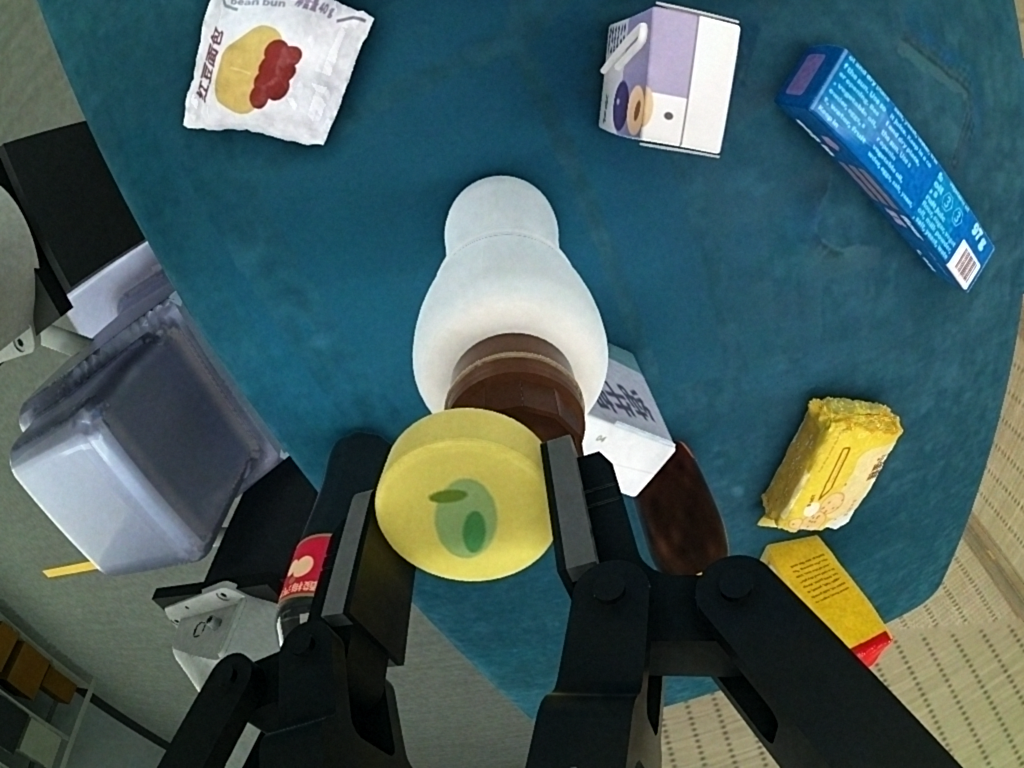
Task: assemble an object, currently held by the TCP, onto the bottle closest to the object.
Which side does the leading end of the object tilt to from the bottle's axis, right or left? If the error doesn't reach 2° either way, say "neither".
Right
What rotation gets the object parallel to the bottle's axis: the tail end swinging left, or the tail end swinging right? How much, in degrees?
Right, 3°
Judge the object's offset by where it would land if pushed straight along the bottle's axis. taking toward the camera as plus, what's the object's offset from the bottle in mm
+2.2 mm
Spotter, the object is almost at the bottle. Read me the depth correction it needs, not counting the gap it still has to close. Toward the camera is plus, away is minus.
-2.2 mm
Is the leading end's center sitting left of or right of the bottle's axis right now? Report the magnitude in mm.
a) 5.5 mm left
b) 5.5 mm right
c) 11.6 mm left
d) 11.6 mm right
c
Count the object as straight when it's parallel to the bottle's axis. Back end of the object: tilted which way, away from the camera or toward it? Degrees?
Toward the camera, 6°
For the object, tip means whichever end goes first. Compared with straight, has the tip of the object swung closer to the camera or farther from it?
farther
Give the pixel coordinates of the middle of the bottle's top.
[517, 461]
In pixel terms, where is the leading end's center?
[470, 480]
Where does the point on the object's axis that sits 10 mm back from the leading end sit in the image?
[467, 506]
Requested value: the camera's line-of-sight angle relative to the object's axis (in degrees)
37°
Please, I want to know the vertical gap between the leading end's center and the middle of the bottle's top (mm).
8.9 mm
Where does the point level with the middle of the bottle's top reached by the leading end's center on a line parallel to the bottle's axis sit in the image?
[471, 455]
